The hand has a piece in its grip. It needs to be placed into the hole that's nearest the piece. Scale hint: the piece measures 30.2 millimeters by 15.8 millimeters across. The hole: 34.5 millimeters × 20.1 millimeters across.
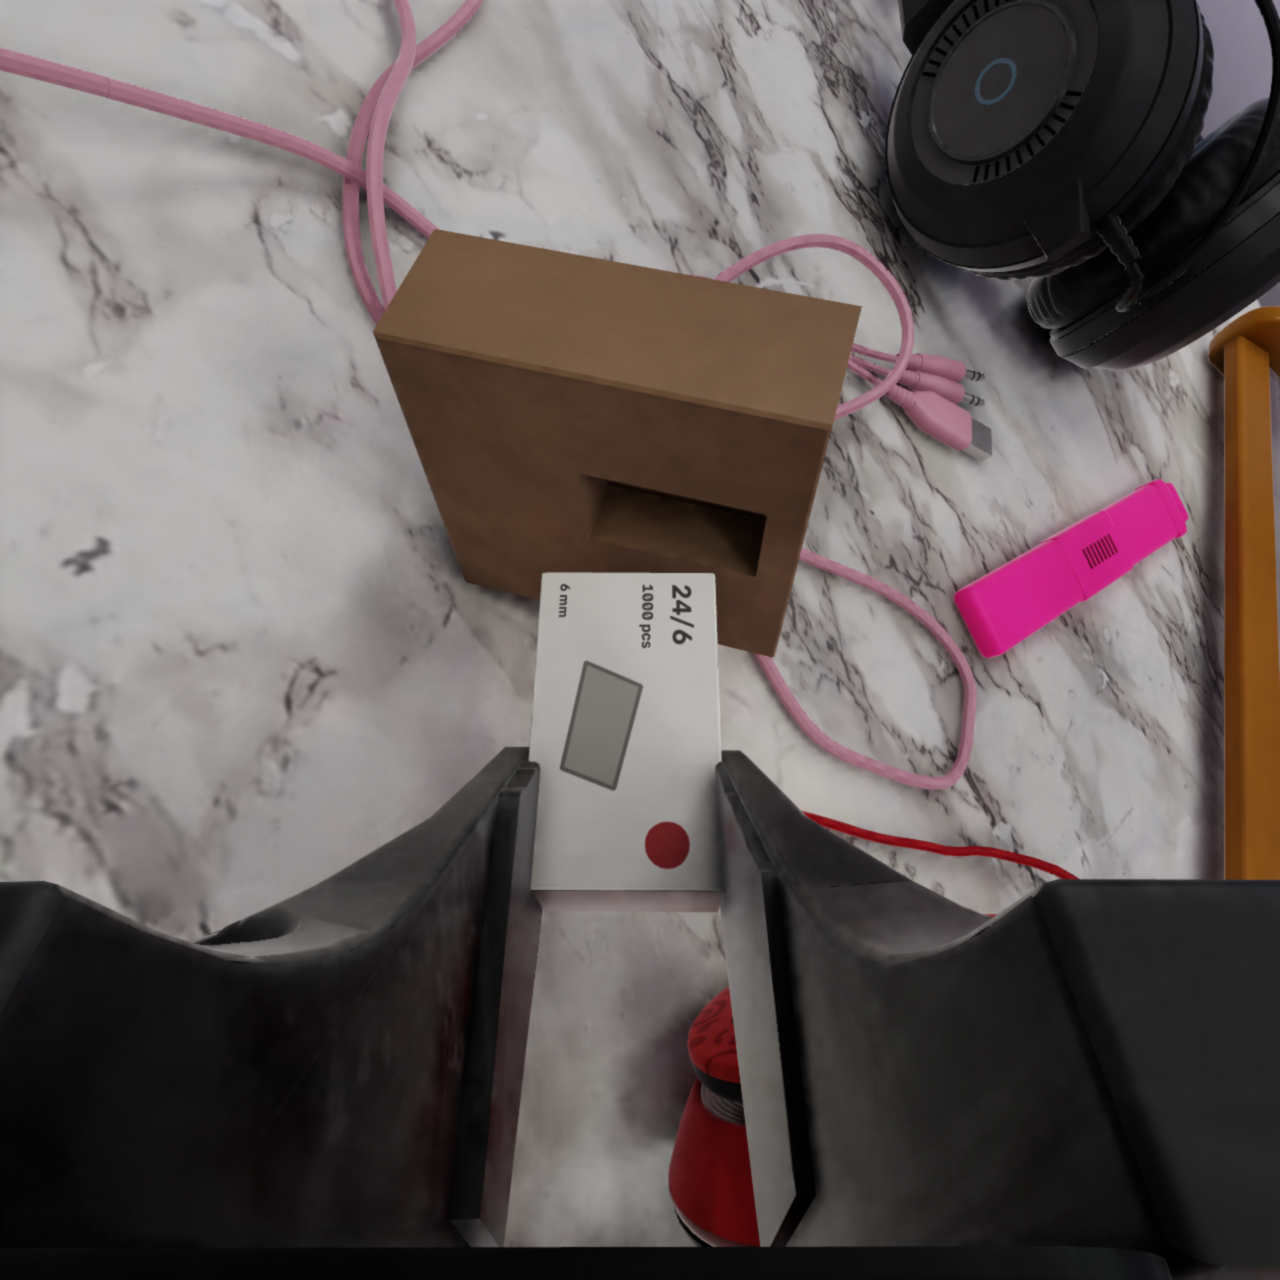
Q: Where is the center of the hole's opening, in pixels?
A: (670, 527)
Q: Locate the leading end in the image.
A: (629, 595)
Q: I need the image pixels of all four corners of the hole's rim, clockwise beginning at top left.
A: (578, 473), (766, 515), (755, 576), (587, 537)
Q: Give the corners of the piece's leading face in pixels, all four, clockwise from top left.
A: (541, 571), (715, 572), (709, 616), (550, 616)
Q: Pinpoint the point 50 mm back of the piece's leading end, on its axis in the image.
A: (624, 871)
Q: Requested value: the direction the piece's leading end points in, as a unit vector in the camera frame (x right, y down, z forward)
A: [0.01, -0.88, 0.47]
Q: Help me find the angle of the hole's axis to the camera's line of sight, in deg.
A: 55.8 degrees
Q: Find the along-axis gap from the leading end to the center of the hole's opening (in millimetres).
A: 15.1 mm
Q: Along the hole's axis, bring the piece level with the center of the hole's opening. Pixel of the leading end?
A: (651, 529)
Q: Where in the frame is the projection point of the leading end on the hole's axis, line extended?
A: (648, 593)
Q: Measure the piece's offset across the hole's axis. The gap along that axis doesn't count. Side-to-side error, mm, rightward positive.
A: -3.2 mm
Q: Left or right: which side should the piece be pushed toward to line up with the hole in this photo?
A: right
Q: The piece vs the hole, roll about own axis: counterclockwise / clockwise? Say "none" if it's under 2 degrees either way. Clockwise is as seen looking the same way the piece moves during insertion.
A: none
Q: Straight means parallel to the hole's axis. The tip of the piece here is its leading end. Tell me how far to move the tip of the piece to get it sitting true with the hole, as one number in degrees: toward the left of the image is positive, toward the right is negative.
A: -15.5°
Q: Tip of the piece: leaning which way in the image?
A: Left
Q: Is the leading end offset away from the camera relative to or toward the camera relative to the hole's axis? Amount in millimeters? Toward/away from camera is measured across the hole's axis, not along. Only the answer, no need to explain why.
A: away, 2.7 mm
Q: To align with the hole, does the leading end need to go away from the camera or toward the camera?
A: toward
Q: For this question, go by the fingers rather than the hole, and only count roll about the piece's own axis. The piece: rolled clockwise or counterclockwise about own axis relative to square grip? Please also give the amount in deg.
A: clockwise, 0.5 degrees
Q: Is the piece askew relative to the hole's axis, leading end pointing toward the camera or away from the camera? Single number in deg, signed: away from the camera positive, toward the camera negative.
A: 2.8
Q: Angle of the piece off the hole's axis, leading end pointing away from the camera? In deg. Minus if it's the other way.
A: 2.8
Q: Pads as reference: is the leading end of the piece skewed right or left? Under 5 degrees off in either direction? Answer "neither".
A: neither
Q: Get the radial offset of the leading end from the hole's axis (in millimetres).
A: 4.2 mm
